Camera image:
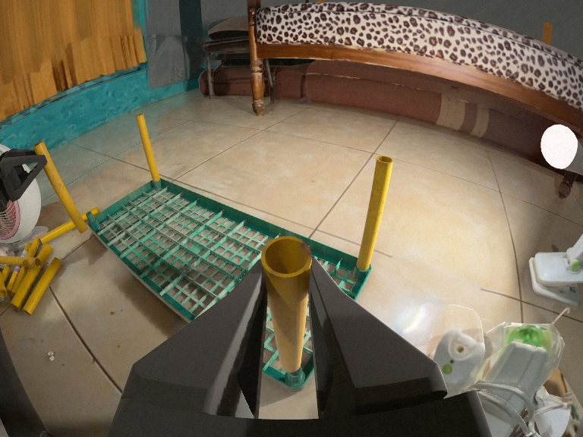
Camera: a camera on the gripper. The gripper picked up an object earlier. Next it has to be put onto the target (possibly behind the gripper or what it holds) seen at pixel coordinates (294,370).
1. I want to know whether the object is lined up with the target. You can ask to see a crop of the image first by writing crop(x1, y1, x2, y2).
crop(240, 310, 340, 410)
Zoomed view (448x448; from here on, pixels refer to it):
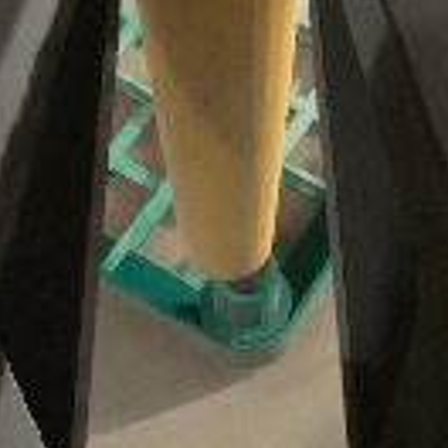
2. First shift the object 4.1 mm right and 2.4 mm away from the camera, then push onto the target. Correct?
No. Tilt the object's top 8° away from the camera, pivoting on its lower end. Then make that move, and push it straight on.
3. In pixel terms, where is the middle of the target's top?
(245, 272)
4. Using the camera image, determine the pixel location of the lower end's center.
(226, 237)
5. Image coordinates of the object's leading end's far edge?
(225, 194)
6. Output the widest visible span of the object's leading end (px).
92
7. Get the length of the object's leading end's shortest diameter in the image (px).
86
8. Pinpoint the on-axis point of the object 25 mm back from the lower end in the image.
(225, 209)
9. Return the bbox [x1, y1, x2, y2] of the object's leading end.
[180, 194, 272, 280]
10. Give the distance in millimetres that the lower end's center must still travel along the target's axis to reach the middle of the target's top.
30.1 mm
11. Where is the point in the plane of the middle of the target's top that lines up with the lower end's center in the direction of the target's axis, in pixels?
(228, 281)
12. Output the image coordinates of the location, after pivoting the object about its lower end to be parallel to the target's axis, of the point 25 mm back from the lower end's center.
(224, 192)
